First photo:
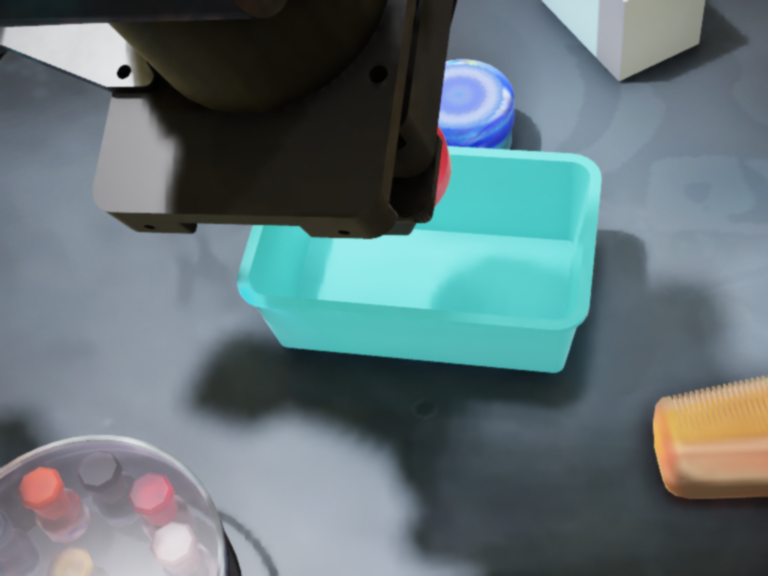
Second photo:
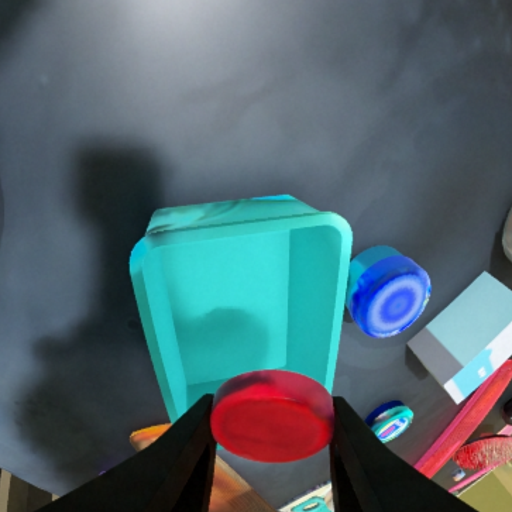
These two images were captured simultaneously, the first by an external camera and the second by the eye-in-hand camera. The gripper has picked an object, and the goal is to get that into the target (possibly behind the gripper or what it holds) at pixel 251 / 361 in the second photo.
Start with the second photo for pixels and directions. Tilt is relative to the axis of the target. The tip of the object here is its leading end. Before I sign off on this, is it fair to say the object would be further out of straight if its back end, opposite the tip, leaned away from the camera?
No

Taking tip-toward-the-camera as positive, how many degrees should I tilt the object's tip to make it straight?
4 degrees

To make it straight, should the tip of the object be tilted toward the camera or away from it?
The tip should be tilted 4° toward the camera.

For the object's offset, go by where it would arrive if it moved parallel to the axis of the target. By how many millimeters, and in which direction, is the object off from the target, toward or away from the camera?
6.3 mm toward the camera

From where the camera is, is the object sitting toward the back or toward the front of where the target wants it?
front

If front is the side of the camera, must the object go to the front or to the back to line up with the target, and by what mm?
To the back, 6.3 mm.

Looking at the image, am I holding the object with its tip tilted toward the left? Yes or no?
No

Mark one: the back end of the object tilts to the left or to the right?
left

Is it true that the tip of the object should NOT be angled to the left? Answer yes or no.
no
